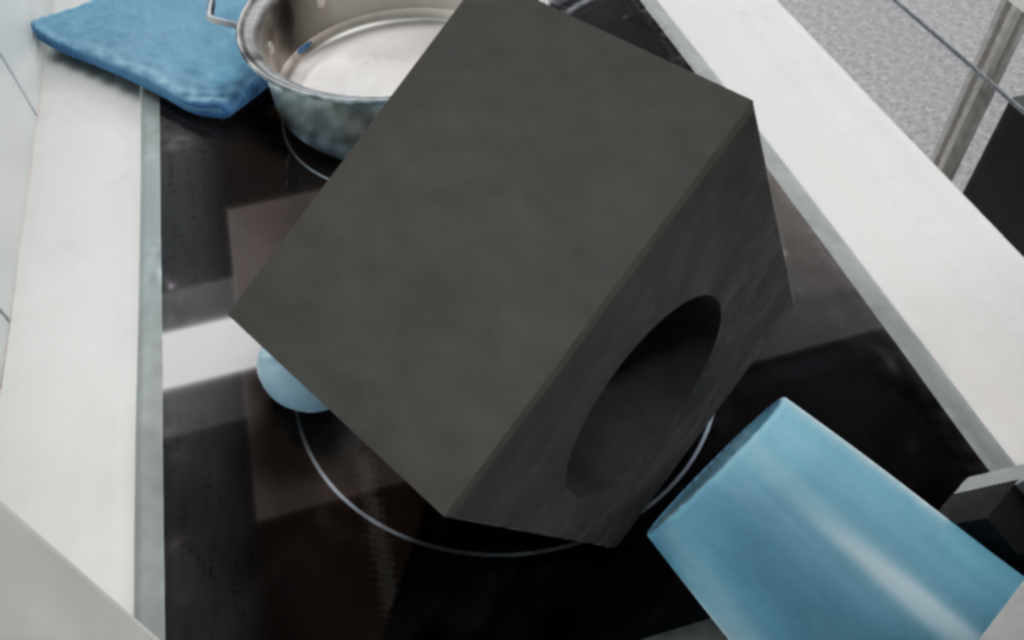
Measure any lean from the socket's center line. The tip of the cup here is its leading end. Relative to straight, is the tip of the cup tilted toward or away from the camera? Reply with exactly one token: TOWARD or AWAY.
TOWARD
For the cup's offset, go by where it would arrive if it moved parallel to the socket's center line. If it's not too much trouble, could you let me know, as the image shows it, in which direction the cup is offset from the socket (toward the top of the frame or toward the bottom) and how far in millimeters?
Toward the bottom of the frame, 2.3 mm
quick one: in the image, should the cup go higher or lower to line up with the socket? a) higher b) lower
a
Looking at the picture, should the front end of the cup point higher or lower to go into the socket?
lower
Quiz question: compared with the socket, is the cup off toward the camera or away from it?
Away from it
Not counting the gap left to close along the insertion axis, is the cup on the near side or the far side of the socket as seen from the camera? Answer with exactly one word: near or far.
far
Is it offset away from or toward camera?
Away
